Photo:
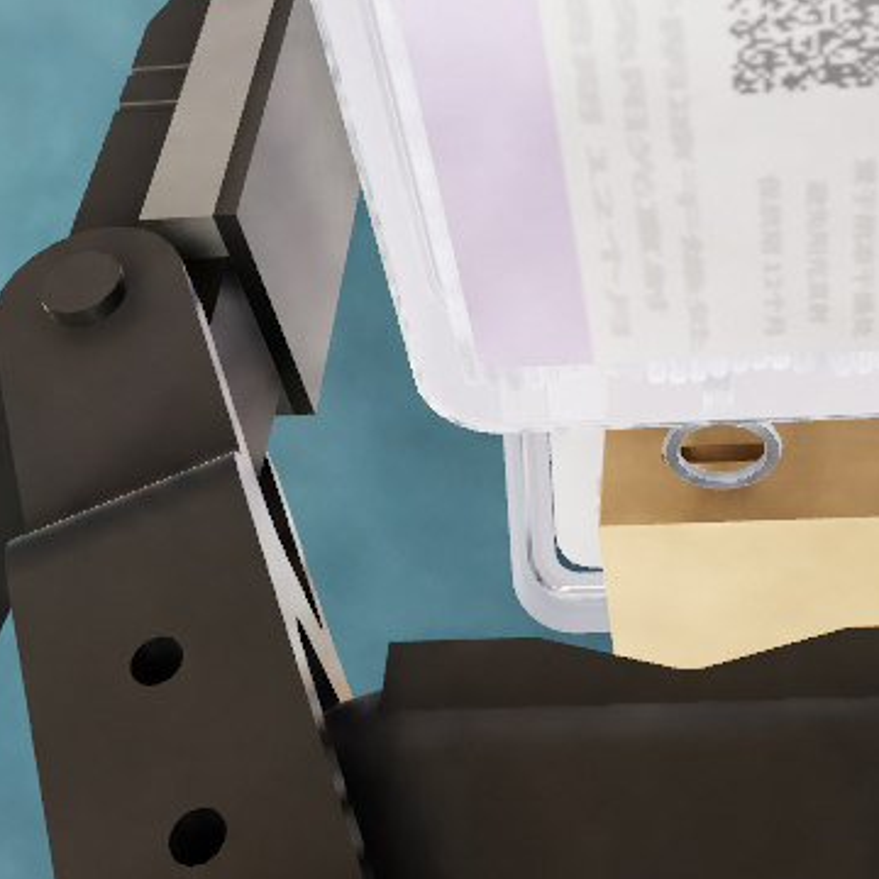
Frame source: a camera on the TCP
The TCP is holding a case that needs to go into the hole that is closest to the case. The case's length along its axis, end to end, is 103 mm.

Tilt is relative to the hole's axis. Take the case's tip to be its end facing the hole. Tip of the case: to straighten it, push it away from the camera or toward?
Toward
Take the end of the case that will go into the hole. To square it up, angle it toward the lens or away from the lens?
Toward the lens
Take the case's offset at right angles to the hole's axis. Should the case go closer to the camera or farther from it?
Farther
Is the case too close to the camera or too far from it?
Too close
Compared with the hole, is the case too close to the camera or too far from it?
Too close
